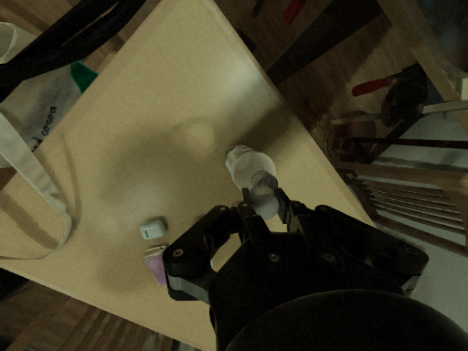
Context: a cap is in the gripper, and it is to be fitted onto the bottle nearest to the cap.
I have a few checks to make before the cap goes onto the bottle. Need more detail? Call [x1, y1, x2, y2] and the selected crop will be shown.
[210, 140, 310, 240]
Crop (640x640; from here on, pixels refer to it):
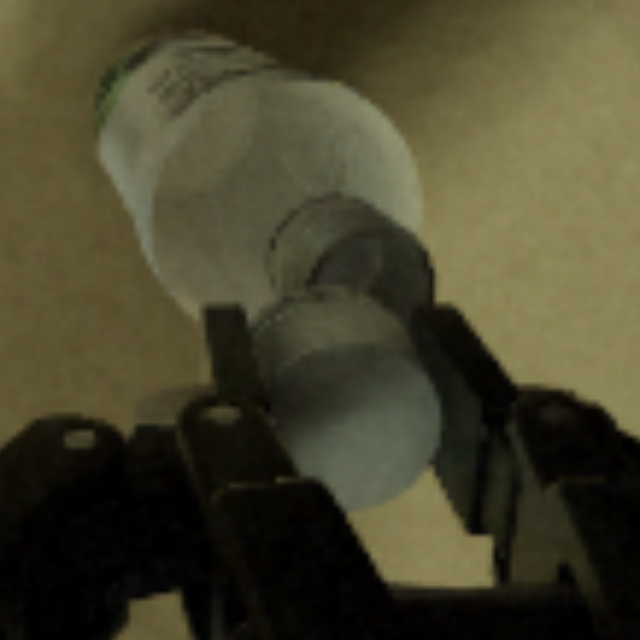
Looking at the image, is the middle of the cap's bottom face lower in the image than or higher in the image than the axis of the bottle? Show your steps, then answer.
Leading end at (321, 371), bottle at (370, 294)
Gap along the axis ≈ 4.5 mm
Pushed straight on, it lands at (313, 361)
Its miss has a component of 63.9 px toward the bottom of the picture
Scale that way ≈ 5.1 px/mm
Offset = 63.9 / 5.1 = 12.5 mm
=> Lower
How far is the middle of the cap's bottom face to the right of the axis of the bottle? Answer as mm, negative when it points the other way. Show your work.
Leading end at (321, 371), bottle at (370, 294)
Gap along the axis ≈ 4.5 mm
Pushed straight on, it lands at (313, 361)
Its miss has a component of 53.3 px to the left
Scale that way ≈ 5.29 px/mm
Offset = 53.3 / 5.29 = 10.1 mm
=> -10.1
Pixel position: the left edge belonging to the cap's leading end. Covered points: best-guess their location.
(230, 372)
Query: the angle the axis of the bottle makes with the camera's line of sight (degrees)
29
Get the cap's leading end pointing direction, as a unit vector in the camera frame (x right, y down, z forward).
[-0.01, -0.25, 0.97]
